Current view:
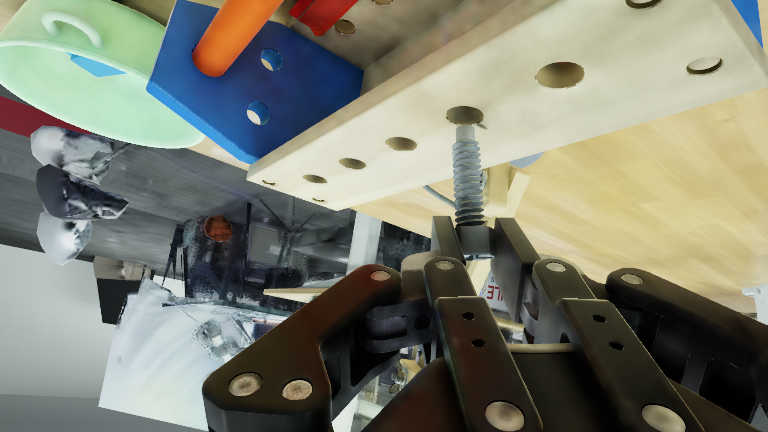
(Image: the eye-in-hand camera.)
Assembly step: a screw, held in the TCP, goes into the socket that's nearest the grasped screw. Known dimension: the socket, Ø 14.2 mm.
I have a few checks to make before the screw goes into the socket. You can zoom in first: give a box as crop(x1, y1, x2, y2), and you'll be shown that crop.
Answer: crop(370, 60, 540, 230)
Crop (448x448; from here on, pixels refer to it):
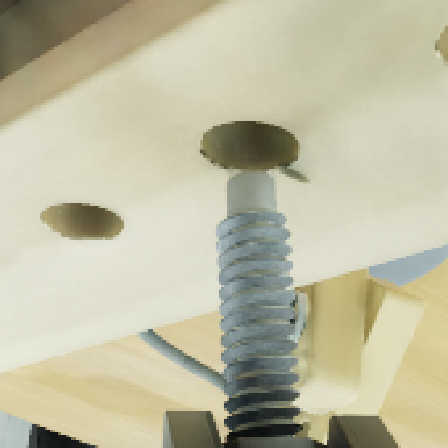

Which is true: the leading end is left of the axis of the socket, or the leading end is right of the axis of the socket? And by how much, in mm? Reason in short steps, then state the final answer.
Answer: Leading end at (250, 180), socket at (249, 147)
Gap along the axis ≈ 3.4 mm
Pushed straight in, it lands at (252, 159)
Its miss has a component of 3.8 px right
Scale that way ≈ 6.8 px/mm
Offset = 3.8 / 6.8 = 0.6 mm
Answer: right, 0.6 mm

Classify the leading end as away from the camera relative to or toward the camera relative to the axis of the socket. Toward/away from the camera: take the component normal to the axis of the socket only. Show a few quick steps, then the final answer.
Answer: Leading end at (250, 180), socket at (249, 147)
Gap along the axis ≈ 3.4 mm
Pushed straight in, it lands at (252, 159)
Its miss has a component of 11.6 px away from the camera
Scale that way ≈ 3.41 px/mm
Offset = 11.6 / 3.41 = 3.4 mm
Answer: away

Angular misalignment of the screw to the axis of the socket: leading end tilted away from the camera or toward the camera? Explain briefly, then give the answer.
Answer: If it were straight, the screw would be seen about 62° from end-on
It's seen about 67° from end-on
Its tail end leans 67 - 62 = 5° away from the camera, so its leading end points toward the camera
Answer: toward

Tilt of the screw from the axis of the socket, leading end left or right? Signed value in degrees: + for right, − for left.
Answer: -8
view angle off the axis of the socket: 60°
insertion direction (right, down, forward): [0.14, -0.95, 0.28]
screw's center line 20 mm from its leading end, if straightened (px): (237, 303)
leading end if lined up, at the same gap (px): (247, 168)
